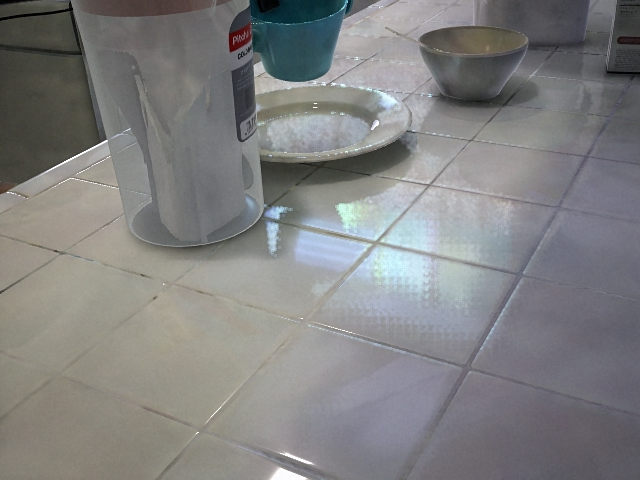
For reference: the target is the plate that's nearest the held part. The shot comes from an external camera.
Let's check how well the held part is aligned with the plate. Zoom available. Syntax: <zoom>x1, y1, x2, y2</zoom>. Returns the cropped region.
<zoom>180, 0, 510, 330</zoom>
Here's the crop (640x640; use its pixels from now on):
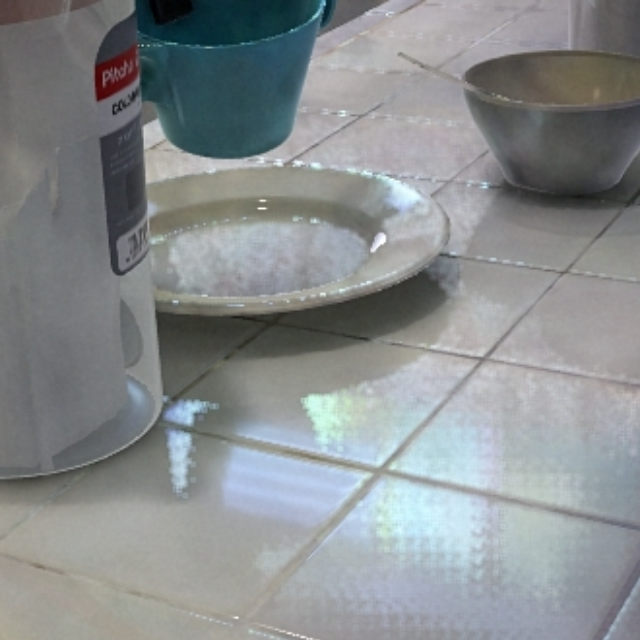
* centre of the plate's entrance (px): (249, 227)
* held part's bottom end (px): (229, 129)
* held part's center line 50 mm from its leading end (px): (225, 33)
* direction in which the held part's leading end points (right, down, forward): [0.02, 0.78, 0.63]
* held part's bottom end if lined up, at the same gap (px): (242, 124)
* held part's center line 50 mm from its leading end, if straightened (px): (222, 27)
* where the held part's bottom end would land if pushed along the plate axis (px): (237, 233)
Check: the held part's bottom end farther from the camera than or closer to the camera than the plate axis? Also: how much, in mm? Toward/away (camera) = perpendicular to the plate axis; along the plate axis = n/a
Can't tell exactly from this view: somewhere between 17.0 mm closer and 4.0 mm closer. A closer look or another angle would help.
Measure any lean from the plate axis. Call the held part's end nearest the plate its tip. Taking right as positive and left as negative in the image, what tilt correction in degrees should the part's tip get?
2°
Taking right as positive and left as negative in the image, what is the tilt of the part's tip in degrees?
-2°
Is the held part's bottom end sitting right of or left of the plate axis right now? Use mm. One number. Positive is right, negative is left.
-6.6
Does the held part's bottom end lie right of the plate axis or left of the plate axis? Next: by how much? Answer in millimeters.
left, 6.6 mm
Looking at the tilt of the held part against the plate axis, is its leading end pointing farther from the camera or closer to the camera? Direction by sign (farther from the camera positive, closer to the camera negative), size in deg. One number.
10
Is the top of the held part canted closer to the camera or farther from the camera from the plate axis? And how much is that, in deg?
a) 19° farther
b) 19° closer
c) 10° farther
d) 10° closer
d
